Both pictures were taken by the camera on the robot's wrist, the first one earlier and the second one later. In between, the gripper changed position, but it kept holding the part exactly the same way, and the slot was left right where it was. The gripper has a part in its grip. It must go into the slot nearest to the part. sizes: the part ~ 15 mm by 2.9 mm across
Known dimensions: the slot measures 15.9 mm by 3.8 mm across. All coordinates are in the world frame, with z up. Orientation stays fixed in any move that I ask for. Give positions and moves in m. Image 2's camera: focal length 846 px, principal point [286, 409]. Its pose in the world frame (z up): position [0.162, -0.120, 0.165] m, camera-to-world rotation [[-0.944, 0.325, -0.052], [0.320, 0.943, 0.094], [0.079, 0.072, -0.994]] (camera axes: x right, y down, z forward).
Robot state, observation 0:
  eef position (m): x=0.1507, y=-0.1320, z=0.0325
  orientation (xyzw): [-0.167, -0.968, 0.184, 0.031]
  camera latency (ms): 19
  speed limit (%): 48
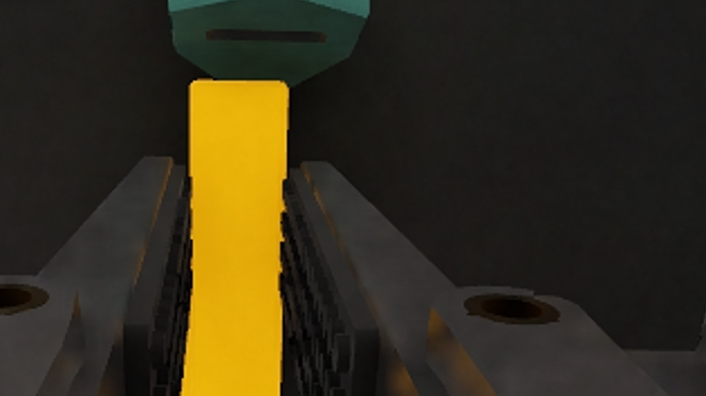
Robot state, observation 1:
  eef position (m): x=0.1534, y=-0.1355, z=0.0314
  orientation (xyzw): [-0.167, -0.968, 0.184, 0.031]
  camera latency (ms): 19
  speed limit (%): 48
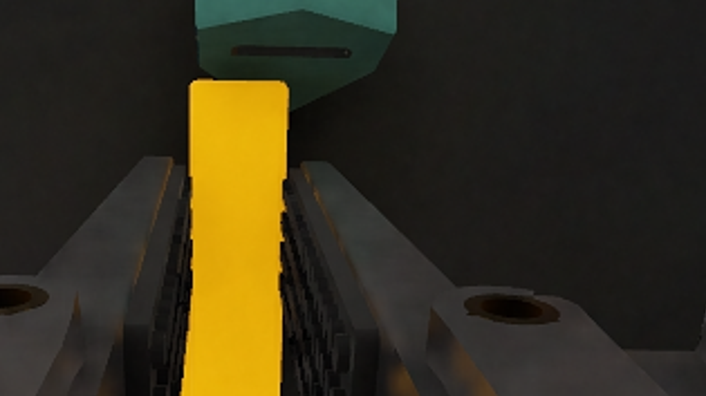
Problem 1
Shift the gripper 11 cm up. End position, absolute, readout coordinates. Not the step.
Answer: x=0.1534, y=-0.1355, z=0.1414
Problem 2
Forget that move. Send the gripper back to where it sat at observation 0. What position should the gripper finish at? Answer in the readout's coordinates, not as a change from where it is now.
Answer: x=0.1507, y=-0.1320, z=0.0325
